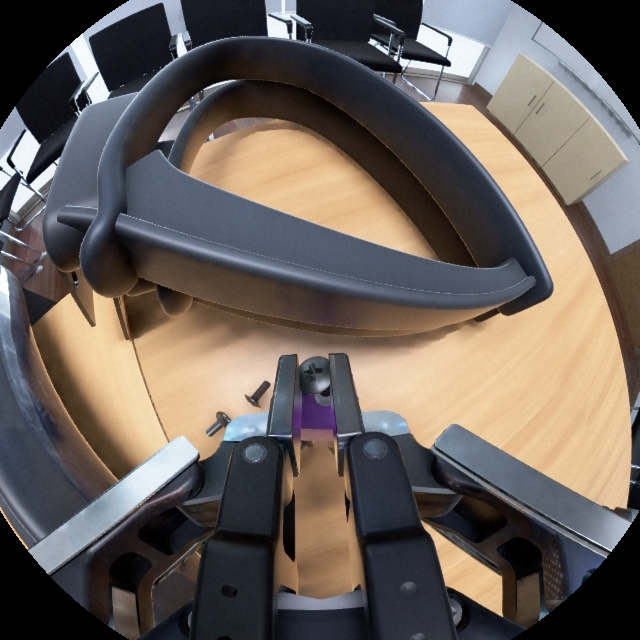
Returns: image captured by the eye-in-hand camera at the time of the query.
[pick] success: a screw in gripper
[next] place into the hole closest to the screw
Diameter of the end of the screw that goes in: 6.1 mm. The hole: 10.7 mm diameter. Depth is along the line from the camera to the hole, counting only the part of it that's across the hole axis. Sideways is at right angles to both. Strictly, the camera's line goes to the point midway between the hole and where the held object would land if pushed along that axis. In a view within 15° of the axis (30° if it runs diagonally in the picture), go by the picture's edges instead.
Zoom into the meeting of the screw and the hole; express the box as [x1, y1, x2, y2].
[270, 350, 380, 460]
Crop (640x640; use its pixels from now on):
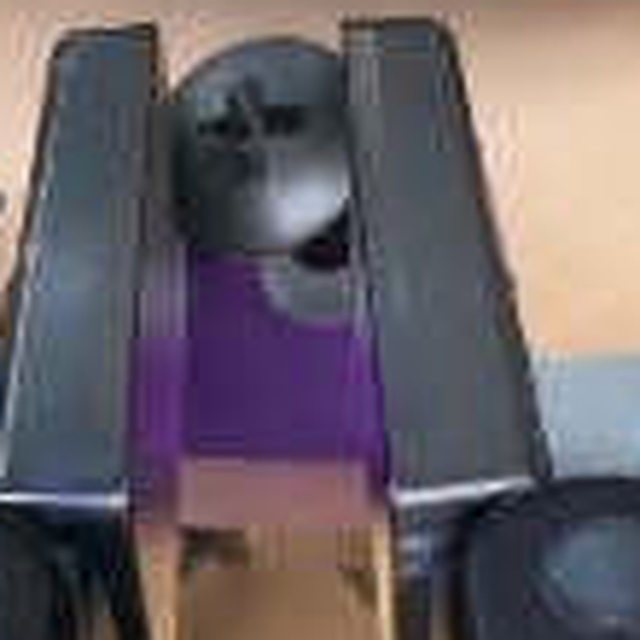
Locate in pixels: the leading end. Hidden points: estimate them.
(335,238)
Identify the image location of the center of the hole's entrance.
(327,257)
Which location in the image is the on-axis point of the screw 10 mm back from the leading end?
(290,182)
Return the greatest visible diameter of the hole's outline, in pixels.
130 px
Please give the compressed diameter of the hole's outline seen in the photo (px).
116 px
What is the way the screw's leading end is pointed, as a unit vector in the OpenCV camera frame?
[0.31, 0.58, 0.75]
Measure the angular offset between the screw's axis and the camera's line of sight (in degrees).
27°
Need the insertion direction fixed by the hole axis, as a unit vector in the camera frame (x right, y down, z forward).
[0.21, 0.61, 0.76]
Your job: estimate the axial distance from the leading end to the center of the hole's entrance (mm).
18 mm
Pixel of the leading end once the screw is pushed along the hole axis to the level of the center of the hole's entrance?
(376,321)
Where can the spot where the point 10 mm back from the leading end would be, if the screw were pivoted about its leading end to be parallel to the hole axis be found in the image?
(306,179)
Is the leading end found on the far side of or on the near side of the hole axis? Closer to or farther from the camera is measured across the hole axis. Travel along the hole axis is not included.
Near side
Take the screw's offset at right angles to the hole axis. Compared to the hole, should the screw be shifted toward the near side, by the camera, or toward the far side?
Toward the far side, 7 mm.
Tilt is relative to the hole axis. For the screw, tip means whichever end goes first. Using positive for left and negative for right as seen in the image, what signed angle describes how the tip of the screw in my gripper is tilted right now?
-6°
